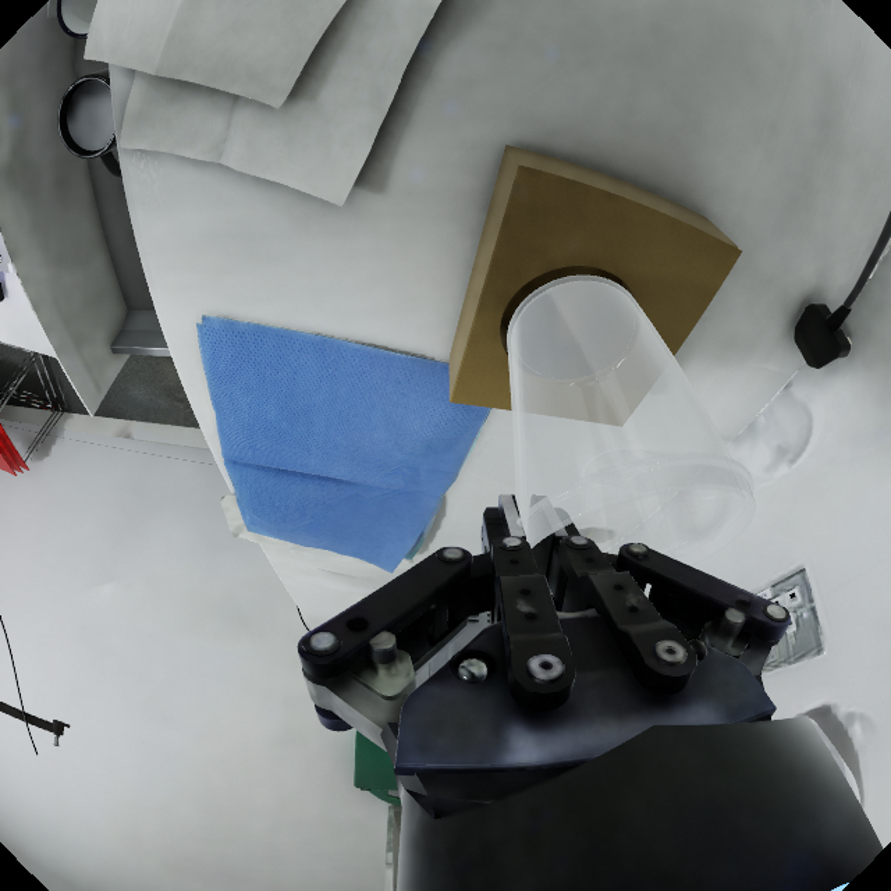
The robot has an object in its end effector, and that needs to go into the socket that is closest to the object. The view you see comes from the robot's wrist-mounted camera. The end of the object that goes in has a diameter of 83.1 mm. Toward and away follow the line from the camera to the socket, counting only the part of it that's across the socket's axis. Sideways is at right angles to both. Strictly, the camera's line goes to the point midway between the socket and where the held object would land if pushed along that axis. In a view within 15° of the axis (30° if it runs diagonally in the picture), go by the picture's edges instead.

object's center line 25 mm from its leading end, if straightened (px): (585,363)
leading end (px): (575,334)
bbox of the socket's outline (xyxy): [500, 265, 639, 379]
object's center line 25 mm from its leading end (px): (586,363)
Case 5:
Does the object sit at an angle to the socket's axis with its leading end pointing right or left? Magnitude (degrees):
0 degrees
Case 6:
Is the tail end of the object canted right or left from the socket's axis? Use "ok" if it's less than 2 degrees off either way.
ok
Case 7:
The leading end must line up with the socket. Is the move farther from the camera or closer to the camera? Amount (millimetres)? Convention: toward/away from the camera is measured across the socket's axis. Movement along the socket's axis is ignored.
1 mm farther
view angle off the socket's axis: 40 degrees
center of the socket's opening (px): (571,328)
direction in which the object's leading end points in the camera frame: [0.00, -0.80, 0.60]
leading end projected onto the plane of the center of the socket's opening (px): (573,327)
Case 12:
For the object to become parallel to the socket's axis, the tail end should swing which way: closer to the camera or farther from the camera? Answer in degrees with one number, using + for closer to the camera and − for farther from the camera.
0
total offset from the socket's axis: 1 mm
